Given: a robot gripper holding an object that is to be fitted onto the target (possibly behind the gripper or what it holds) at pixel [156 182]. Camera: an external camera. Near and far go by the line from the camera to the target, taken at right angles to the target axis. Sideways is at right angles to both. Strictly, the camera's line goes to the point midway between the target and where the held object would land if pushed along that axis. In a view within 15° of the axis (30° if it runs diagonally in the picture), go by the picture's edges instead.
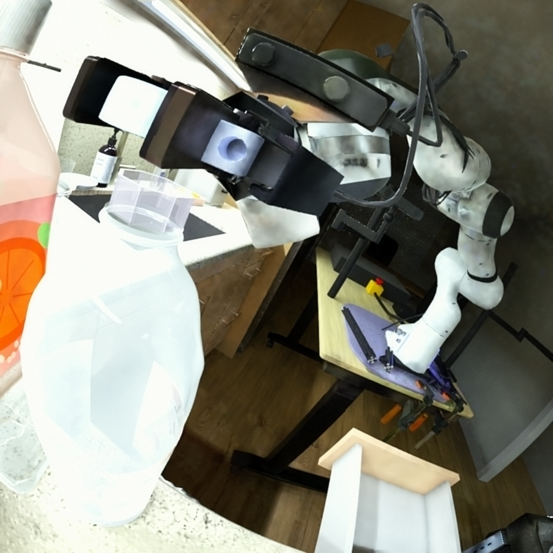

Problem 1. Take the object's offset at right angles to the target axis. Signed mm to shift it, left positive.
-9.9 mm

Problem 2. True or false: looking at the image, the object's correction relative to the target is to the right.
True

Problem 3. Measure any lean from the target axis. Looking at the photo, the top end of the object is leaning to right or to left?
right

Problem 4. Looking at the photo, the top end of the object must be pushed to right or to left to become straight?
left

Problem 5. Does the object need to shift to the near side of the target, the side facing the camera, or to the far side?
near

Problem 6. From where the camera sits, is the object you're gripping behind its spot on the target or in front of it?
Behind

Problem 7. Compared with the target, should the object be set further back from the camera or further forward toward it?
Further forward

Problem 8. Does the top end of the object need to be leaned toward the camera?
No
